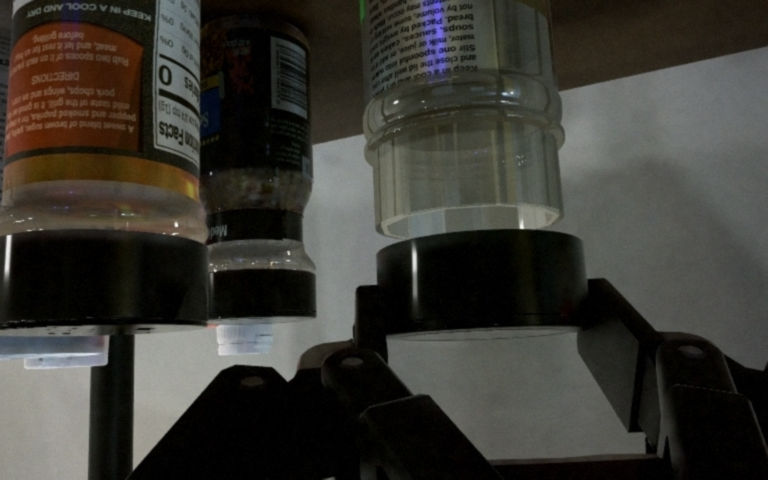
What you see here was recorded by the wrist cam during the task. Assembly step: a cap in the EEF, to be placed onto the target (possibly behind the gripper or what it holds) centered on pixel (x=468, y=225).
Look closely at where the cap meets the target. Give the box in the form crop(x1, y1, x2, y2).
crop(330, 100, 680, 450)
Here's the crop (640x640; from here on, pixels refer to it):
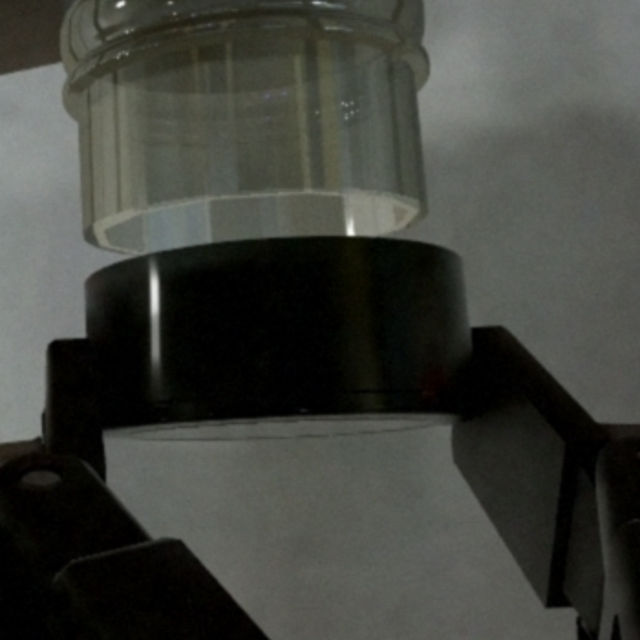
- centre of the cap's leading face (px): (269, 276)
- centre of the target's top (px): (252, 229)
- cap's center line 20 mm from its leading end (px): (278, 414)
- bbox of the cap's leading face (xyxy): [84, 234, 463, 307]
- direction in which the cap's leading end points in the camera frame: [-0.03, -0.98, 0.21]
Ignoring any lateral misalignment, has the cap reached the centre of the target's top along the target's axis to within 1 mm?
no
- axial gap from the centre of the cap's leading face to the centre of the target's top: 0.0077 m
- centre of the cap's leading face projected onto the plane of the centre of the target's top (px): (265, 225)
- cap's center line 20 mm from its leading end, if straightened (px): (279, 414)
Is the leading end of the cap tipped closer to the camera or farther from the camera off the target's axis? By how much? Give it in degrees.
farther, 2 degrees
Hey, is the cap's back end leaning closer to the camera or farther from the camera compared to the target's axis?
closer
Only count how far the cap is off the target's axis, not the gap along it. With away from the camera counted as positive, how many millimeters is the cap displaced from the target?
-2.2 mm
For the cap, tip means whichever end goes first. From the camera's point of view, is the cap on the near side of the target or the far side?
The near side.
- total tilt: 2 degrees
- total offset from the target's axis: 0.0029 m
